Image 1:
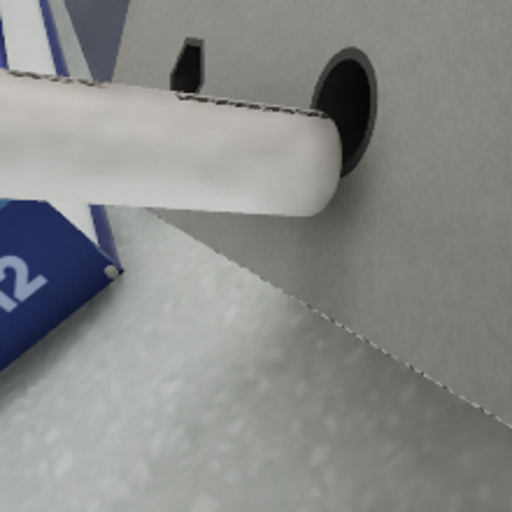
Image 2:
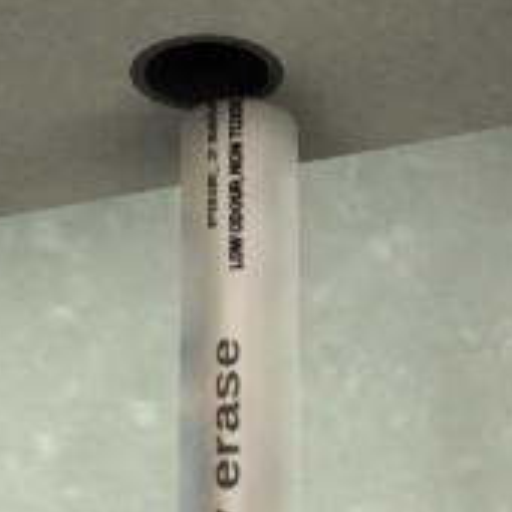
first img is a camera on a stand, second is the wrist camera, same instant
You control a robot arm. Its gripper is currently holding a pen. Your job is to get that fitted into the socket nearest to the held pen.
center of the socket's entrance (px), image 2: (206, 74)
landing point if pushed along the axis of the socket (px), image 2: (239, 100)
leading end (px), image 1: (318, 163)
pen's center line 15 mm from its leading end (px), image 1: (173, 149)
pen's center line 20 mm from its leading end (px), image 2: (239, 333)
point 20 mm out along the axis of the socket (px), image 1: (150, 82)
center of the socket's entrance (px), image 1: (341, 111)
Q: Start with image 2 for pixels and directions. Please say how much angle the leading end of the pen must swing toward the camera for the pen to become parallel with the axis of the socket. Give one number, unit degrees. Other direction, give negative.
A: -1
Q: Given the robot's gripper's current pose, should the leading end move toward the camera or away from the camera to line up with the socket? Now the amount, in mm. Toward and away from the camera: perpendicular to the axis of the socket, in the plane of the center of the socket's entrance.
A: 5 mm toward
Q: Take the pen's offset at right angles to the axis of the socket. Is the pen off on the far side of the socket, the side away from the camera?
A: Yes
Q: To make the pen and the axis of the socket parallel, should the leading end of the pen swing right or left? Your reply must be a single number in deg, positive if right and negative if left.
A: 0
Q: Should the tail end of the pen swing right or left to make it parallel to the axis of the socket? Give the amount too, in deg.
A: 0°
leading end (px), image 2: (239, 120)
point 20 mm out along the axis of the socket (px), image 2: (203, 289)
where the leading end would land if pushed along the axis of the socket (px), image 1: (336, 165)
